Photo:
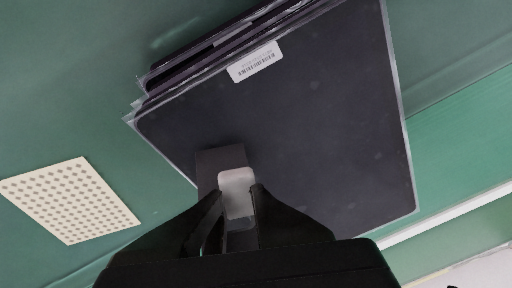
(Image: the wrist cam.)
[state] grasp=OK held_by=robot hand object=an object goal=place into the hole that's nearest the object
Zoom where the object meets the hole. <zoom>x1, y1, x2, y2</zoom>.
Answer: <zoom>210, 130, 320, 240</zoom>
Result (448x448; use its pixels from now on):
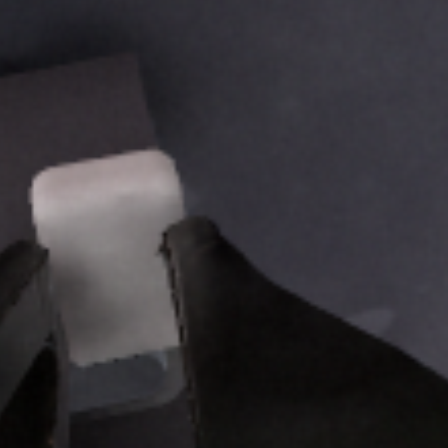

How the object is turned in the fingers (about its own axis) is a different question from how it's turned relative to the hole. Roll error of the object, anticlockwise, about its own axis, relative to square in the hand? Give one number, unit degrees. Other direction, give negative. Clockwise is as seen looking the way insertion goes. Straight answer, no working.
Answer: +7

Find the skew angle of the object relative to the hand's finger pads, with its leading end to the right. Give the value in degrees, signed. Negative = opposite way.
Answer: 0

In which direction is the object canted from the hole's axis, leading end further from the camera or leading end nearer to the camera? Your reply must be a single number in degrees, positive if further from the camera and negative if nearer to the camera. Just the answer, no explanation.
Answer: -18

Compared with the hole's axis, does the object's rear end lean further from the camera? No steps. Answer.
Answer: Yes
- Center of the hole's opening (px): [81, 362]
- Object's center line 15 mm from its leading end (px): [114, 244]
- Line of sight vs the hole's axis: 33°
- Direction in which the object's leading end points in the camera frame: [0.11, 0.90, 0.43]
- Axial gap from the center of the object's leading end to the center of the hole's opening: 2.3 mm
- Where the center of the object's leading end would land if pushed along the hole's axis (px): [132, 349]
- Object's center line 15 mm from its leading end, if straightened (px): [116, 272]
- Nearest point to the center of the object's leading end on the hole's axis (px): [78, 353]
